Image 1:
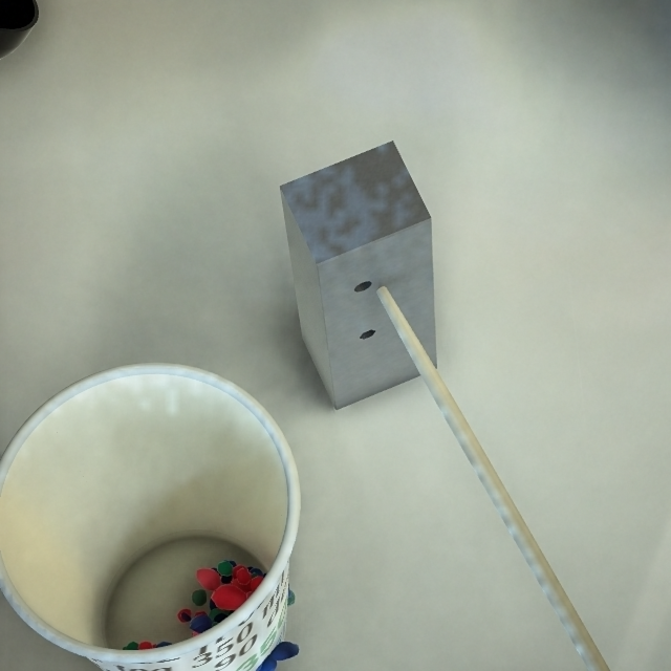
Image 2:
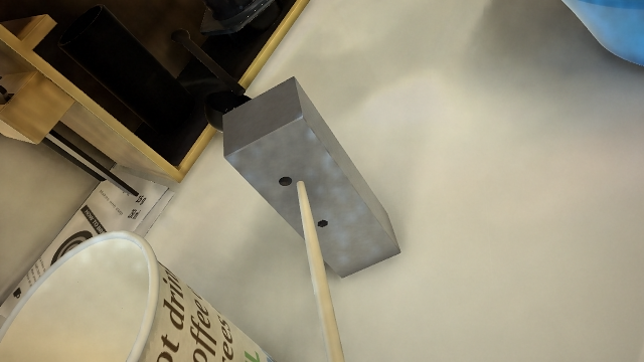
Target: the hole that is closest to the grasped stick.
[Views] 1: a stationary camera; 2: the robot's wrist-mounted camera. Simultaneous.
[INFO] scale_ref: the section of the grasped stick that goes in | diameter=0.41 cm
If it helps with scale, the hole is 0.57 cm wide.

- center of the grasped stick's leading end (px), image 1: [380, 289]
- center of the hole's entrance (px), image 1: [362, 286]
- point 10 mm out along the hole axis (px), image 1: [376, 314]
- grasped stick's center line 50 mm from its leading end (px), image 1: [455, 419]
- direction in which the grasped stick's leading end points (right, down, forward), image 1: [-0.43, -0.77, 0.47]
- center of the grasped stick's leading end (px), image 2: [300, 183]
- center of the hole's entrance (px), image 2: [285, 181]
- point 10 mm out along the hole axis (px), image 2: [288, 198]
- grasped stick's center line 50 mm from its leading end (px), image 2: [318, 271]
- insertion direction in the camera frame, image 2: [-0.16, -0.70, 0.70]
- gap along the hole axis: 1.4 mm
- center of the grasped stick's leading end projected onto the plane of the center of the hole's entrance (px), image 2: [299, 181]
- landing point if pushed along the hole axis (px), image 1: [379, 285]
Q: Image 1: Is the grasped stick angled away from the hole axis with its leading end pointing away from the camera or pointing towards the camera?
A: away
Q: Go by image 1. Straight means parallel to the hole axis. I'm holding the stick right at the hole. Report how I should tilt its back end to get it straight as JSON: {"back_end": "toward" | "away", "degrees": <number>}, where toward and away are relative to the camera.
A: {"back_end": "away", "degrees": 5}
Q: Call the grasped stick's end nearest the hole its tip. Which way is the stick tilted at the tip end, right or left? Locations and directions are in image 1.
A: Left
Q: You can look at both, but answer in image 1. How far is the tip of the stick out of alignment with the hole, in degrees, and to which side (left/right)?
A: 4 degrees, left
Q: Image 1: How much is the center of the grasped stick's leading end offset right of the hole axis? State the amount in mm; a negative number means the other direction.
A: 4.5
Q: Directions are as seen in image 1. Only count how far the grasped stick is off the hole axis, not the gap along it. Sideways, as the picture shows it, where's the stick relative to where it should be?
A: Too far right
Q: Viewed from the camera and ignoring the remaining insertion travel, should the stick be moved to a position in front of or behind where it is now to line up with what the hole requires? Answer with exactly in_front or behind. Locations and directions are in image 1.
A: in_front
